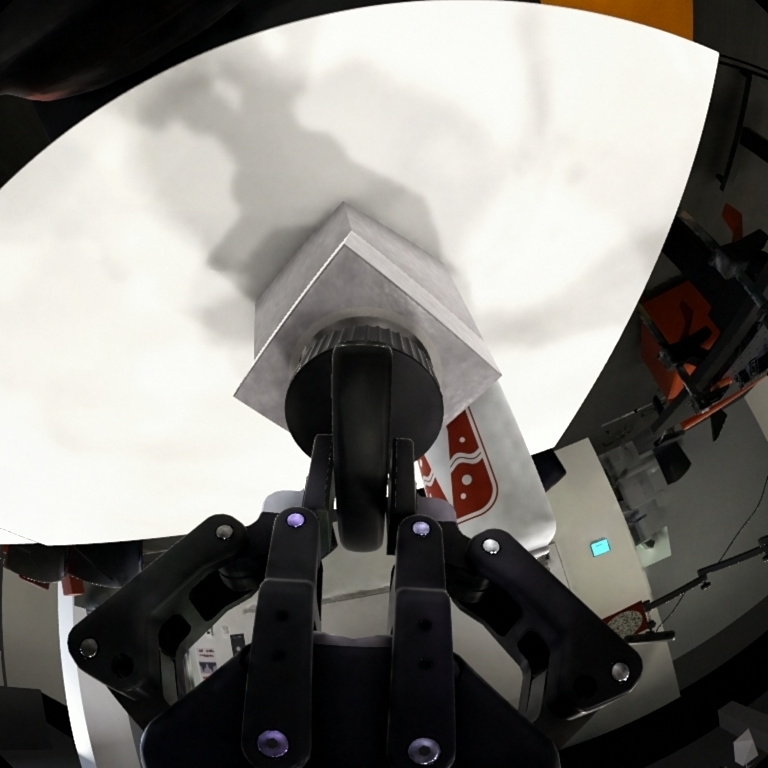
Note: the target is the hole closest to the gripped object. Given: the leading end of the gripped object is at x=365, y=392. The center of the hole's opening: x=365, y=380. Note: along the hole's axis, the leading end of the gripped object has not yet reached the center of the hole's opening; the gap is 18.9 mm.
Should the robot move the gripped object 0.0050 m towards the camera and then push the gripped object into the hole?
No. That move goes the wrong way. Swing the gripped object's tail end 2.9 deg away from the camera, pivoting on its leading end. Move the gripped object 0.0050 m away from the camera. Then guide it straight in.
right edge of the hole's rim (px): x=432, y=385
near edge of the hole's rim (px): x=370, y=316
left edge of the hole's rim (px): x=297, y=374
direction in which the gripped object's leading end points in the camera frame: [-0.02, -0.48, 0.88]
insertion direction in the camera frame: [0.00, -0.53, 0.85]
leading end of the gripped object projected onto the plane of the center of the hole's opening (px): x=366, y=372
